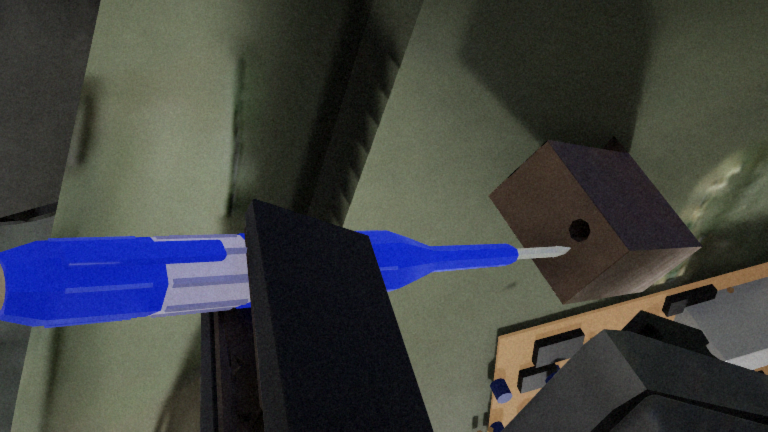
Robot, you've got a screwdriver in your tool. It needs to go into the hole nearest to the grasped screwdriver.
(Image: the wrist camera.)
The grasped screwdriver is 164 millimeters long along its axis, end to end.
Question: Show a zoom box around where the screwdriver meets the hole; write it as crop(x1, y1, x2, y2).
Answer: crop(510, 180, 610, 280)
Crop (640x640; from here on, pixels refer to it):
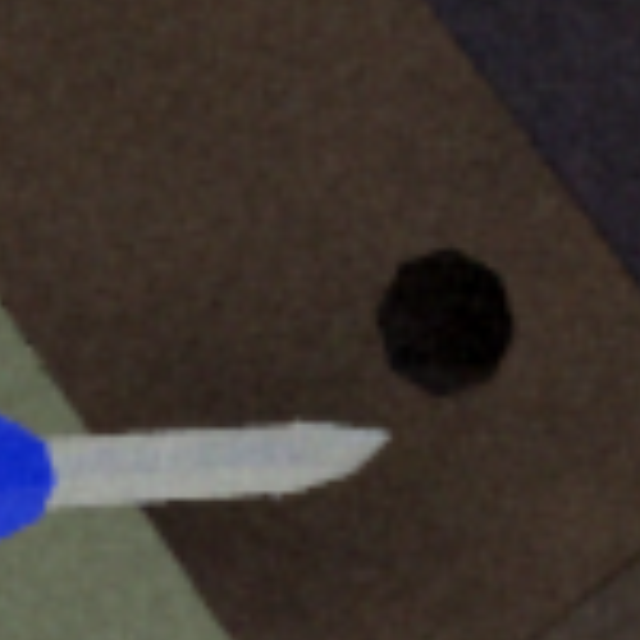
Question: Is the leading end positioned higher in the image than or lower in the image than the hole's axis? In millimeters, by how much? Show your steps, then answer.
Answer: Leading end at (372, 453), hole at (444, 322)
Gap along the axis ≈ 1.5 mm
Pushed straight in, it lands at (387, 452)
Its miss has a component of 128.2 px down in the image
Scale that way ≈ 22.0 px/mm
Offset = 128.2 / 22.0 = 5.8 mm
Answer: Lower, 5.8 mm
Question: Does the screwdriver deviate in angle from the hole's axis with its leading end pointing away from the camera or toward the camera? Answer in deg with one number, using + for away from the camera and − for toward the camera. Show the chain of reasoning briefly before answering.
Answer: If it were straight, the screwdriver would be seen about 26° from end-on
It's seen about 33° from end-on
Its tail end leans 33 - 26 = 7° away from the camera, so its leading end points toward the camera
Answer: -7
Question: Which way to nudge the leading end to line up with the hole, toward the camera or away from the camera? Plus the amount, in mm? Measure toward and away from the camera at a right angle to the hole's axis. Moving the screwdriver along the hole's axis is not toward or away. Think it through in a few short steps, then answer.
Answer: Leading end at (372, 453), hole at (444, 322)
Gap along the axis ≈ 1.5 mm
Pushed straight in, it lands at (387, 452)
Its miss has a component of 62.6 px away from the camera
Scale that way ≈ 20.27 px/mm
Offset = 62.6 / 20.27 = 3.1 mm
Answer: Toward, 3.1 mm
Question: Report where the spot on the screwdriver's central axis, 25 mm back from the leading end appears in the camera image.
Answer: (42, 473)
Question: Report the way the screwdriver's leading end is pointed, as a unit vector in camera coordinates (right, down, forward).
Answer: [0.71, -0.01, 0.70]
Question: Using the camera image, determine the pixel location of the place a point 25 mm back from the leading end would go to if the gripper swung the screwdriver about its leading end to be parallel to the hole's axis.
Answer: (100, 468)
